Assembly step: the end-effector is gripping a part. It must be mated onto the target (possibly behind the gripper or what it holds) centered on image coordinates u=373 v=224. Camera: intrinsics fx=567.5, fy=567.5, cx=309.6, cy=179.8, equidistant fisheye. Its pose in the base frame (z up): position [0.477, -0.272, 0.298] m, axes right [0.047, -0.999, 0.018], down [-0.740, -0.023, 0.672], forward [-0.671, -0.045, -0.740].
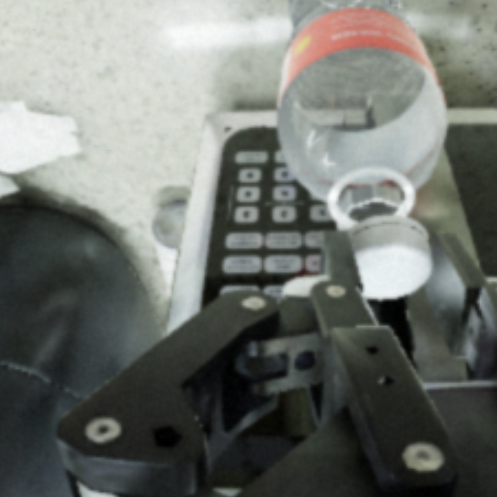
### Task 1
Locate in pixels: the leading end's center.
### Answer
(384, 245)
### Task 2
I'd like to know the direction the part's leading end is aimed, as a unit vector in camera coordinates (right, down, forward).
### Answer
[-0.02, -0.68, 0.73]
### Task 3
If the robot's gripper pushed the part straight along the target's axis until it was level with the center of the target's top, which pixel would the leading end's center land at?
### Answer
(381, 229)
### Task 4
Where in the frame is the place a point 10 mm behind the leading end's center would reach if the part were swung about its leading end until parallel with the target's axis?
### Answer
(387, 270)
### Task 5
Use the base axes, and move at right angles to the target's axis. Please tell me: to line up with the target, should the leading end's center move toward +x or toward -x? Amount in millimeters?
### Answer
+x, 2.3 mm
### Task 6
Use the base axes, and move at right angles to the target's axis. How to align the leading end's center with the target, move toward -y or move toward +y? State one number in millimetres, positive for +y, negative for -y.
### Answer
3.0
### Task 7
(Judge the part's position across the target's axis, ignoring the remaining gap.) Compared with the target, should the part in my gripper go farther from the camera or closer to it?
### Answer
It should go closer to the camera.
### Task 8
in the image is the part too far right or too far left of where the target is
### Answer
too far right
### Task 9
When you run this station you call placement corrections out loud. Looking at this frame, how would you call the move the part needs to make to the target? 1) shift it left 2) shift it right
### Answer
1
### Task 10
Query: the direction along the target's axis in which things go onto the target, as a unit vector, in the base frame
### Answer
[0.00, 0.00, -1.00]
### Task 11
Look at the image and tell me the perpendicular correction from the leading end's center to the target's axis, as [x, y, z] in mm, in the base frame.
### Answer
[2.3, 3.0, 0.0]
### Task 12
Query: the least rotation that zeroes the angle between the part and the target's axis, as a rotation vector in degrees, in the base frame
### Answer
[0, 1, 0]
